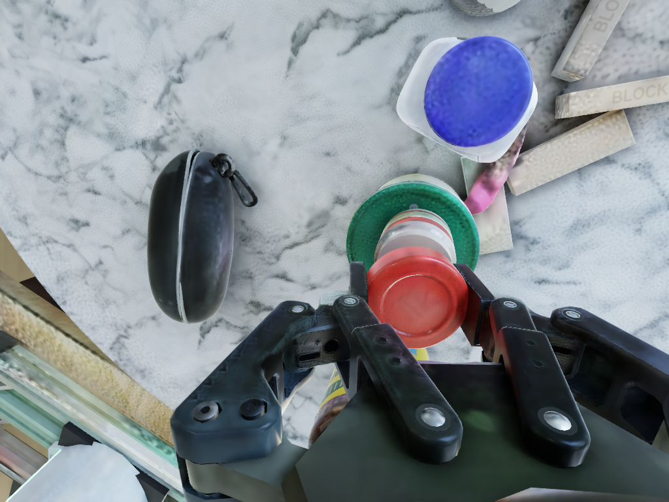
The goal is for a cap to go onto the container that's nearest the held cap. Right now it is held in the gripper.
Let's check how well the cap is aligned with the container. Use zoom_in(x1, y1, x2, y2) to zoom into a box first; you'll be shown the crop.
zoom_in(340, 210, 490, 360)
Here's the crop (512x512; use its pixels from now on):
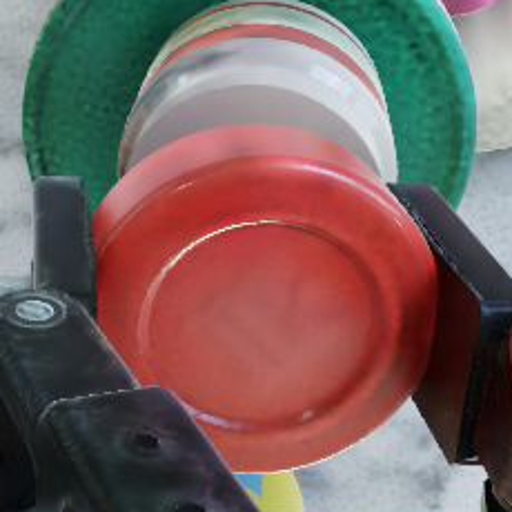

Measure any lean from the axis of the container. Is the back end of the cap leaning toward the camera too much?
No

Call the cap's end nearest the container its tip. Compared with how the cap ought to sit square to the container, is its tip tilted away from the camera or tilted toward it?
Toward it
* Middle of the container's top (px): (250, 209)
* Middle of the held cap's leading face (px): (242, 277)
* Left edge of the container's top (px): (119, 195)
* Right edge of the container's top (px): (387, 223)
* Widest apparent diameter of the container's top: 268 px
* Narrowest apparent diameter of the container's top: 240 px
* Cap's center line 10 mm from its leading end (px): (256, 315)
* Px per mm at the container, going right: 6.7
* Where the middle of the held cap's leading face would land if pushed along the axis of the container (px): (249, 207)
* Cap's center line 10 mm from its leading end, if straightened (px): (238, 311)
